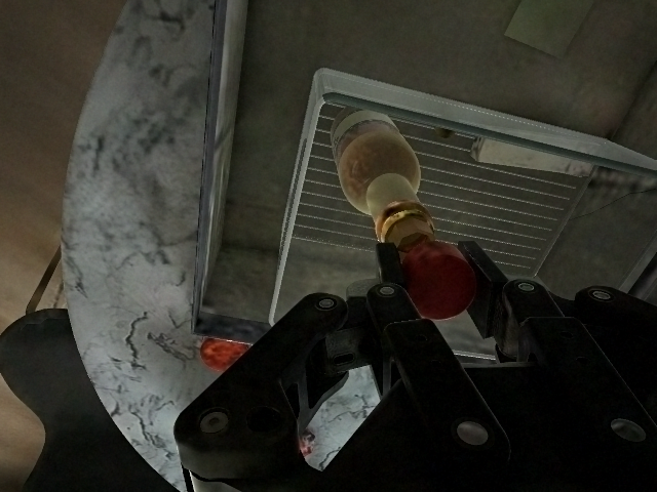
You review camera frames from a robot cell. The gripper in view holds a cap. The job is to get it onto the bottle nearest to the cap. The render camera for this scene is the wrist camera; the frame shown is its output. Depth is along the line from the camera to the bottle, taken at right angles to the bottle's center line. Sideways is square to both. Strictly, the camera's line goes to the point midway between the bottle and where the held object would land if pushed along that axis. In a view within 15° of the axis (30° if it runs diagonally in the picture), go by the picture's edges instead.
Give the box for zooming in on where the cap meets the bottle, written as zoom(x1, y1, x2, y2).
zoom(340, 160, 490, 310)
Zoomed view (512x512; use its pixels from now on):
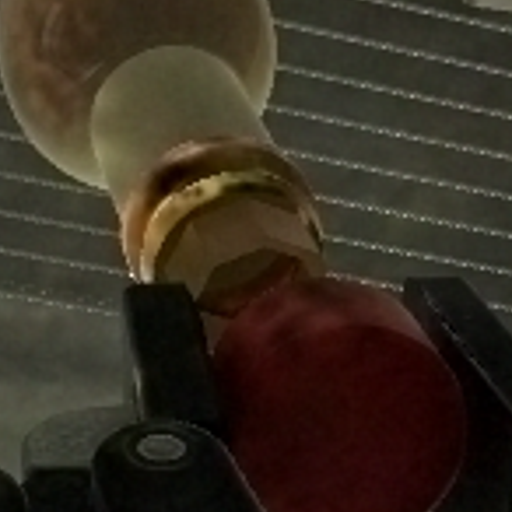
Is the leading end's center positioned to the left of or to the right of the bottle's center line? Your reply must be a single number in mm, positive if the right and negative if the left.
2.2
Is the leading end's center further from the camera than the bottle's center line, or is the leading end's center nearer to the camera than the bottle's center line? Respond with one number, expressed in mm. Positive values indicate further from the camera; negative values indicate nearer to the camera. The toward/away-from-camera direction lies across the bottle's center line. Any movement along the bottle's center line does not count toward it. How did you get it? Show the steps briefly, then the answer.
Leading end at [317, 384], bottle at [258, 306]
Gap along the axis ≈ 24.1 mm
Pushed straight on, it lands at [261, 272]
Its miss has a component of 28.8 px nearer to the camera
Scale that way ≈ 6.81 px/mm
Offset = 28.8 / 6.81 = 4.2 mm
Answer: -4.2
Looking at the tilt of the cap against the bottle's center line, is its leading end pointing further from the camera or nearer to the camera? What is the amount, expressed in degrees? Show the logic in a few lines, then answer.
Leading end at [317, 384]
10 mm back along its center line: [340, 426]
If it were straight, that would be at [345, 440]
The difference has a component of 13.3 px nearer to the camera
At about 7.72 px/mm, that's 13.3 / 7.72 = 1.7 mm
Its tail end leans asin(1.7 / 10) = 10° that way, so its leading end points further from the camera
Answer: 10° further
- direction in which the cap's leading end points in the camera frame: [0.00, -0.36, 0.93]
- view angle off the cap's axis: 28°
